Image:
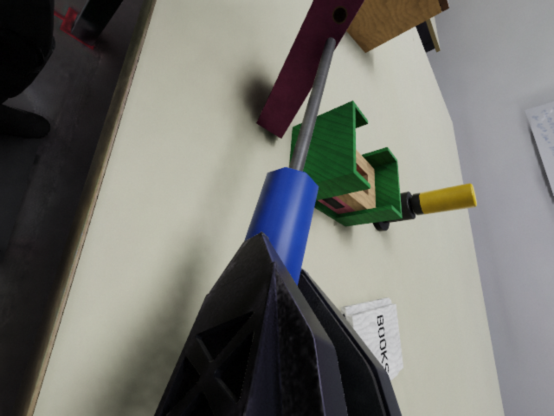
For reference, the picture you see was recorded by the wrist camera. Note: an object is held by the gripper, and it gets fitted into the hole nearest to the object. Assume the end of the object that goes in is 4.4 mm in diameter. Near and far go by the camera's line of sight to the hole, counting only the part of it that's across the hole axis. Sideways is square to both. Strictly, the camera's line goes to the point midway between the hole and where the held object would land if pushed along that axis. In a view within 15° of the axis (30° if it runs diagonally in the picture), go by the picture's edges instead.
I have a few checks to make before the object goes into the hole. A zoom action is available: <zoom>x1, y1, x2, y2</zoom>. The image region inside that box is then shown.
<zoom>280, 0, 380, 100</zoom>
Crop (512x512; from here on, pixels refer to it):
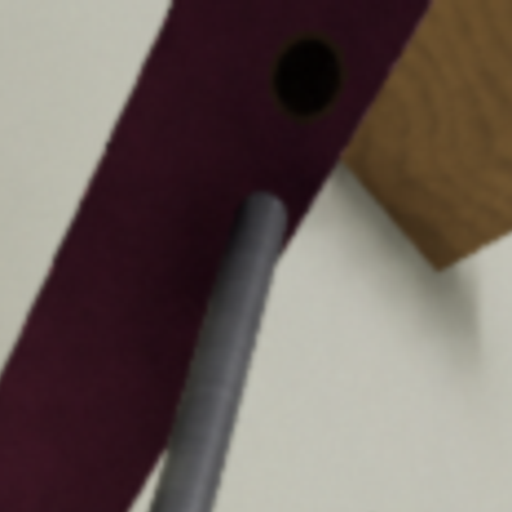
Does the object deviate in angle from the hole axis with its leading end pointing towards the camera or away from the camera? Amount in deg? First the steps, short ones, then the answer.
If it were straight, the object would be seen about 21° from end-on
It's seen about 28° from end-on
Its tail end leans 28 - 21 = 7° away from the camera, so its leading end points towards the camera
So: 7 degrees towards
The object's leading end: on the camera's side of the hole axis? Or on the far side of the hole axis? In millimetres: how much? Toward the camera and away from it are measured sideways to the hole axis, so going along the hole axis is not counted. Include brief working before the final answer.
Leading end at (263, 208), hole at (306, 77)
Gap along the axis ≈ 1.5 mm
Pushed straight in, it lands at (267, 202)
Its miss has a component of 123.8 px away from the camera
Scale that way ≈ 13.82 px/mm
Offset = 123.8 / 13.82 = 9.0 mm
So: 9.0 mm to the far side
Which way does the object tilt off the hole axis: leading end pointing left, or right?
left
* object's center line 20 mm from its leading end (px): (225, 349)
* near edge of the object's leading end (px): (277, 186)
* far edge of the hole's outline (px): (288, 109)
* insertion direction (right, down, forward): [0.33, -0.73, 0.60]
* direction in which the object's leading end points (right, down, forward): [0.24, -0.83, 0.49]
